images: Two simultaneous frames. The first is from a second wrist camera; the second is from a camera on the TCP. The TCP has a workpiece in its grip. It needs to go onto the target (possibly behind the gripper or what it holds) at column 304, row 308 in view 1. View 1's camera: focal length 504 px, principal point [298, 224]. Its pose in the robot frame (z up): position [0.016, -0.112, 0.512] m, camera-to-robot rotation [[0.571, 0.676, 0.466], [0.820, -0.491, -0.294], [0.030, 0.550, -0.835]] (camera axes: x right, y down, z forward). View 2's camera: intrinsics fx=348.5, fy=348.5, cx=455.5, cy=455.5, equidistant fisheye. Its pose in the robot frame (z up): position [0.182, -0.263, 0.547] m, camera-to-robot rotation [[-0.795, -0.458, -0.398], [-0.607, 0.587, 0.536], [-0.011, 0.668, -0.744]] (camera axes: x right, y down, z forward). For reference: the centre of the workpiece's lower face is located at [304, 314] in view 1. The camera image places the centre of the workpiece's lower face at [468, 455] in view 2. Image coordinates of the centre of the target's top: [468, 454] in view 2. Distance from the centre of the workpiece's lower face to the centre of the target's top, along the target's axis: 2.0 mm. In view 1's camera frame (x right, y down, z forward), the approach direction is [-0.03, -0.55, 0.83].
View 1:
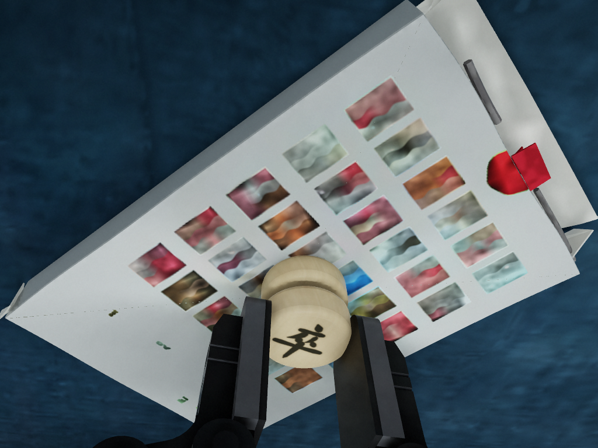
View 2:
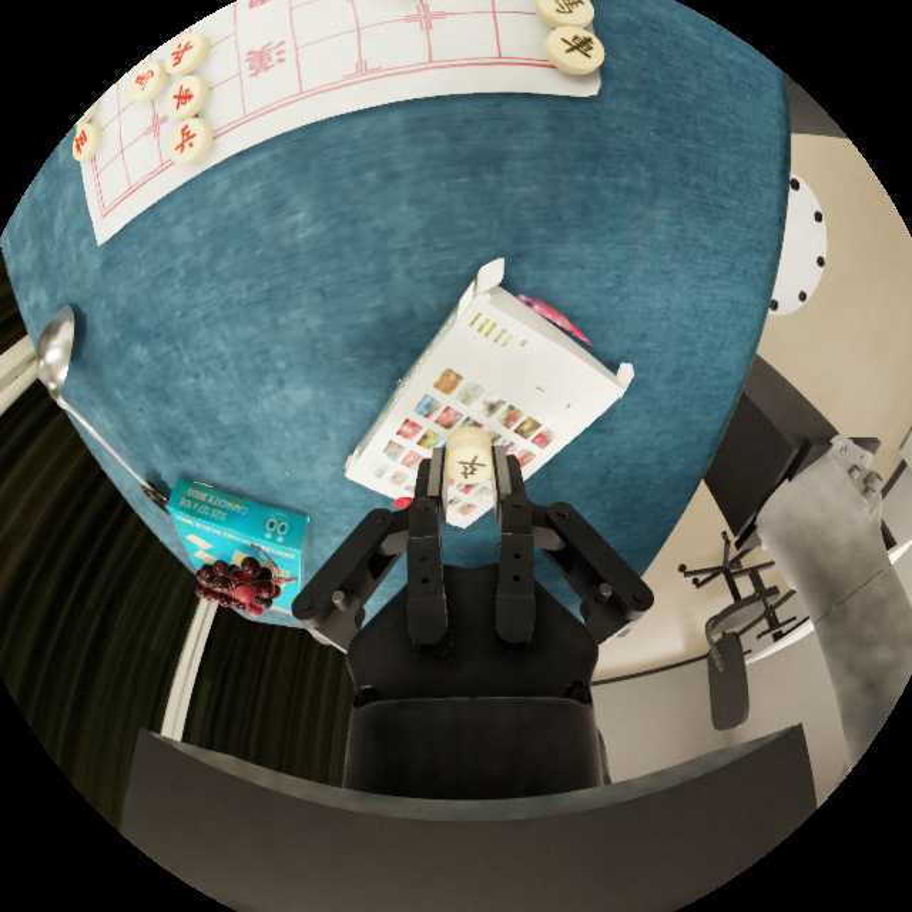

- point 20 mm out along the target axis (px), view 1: [307, 362]
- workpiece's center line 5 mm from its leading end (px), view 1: [304, 328]
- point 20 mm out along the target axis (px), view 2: [469, 480]
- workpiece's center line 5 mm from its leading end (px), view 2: [469, 461]
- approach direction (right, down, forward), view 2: [0.01, -0.67, 0.74]
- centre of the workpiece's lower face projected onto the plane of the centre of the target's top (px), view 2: [468, 453]
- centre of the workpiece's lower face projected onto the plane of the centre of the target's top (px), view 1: [304, 309]

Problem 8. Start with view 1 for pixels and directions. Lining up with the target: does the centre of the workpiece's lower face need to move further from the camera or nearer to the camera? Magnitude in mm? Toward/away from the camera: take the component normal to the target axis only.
nearer, 0.5 mm

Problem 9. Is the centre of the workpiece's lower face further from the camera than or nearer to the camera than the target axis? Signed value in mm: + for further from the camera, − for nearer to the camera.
0.5

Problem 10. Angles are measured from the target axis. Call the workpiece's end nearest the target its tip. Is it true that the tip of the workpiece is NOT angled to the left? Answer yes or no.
yes

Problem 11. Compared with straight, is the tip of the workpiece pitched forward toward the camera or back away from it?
The tip is pitched forward toward the camera.
